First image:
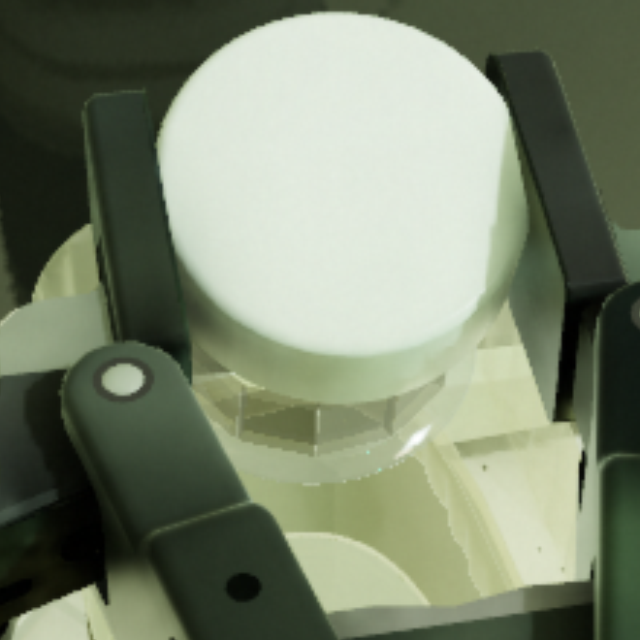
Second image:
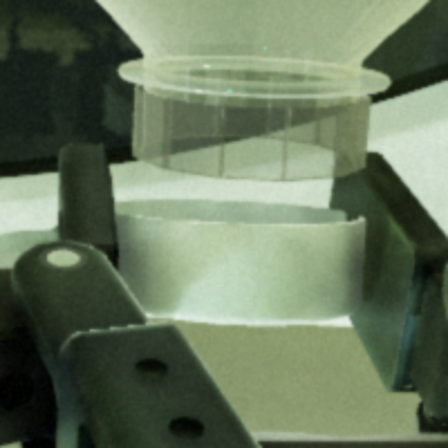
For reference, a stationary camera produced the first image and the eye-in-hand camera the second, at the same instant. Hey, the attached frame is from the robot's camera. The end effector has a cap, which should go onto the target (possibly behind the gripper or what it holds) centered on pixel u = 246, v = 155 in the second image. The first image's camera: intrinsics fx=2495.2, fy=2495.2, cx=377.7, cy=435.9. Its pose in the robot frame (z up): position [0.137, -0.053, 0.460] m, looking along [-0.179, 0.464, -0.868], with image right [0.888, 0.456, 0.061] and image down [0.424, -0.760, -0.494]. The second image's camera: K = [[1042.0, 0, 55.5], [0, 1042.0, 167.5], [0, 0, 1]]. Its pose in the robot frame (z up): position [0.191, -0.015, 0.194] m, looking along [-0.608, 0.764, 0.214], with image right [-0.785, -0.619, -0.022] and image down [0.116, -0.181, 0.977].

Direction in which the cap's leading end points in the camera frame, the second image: [0.03, -1.00, -0.05]
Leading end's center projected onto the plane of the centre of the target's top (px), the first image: (330, 275)
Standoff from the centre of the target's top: 8.6 mm
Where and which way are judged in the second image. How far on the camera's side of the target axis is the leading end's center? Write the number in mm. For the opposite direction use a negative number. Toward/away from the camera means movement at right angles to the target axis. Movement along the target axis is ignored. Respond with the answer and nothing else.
+0.5
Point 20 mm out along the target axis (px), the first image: (318, 173)
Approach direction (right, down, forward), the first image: [-0.06, 0.49, 0.87]
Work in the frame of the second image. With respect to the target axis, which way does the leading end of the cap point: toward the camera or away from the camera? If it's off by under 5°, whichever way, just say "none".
Away
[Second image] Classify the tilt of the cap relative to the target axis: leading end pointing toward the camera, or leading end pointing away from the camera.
Away
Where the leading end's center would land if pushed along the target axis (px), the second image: (231, 155)
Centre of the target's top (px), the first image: (311, 277)
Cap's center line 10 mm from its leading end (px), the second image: (226, 275)
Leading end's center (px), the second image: (228, 210)
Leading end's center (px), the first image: (334, 232)
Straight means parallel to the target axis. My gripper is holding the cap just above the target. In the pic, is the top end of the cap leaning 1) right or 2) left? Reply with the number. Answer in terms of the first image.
1
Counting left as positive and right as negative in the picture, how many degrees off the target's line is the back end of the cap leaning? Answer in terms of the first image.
-2.7°
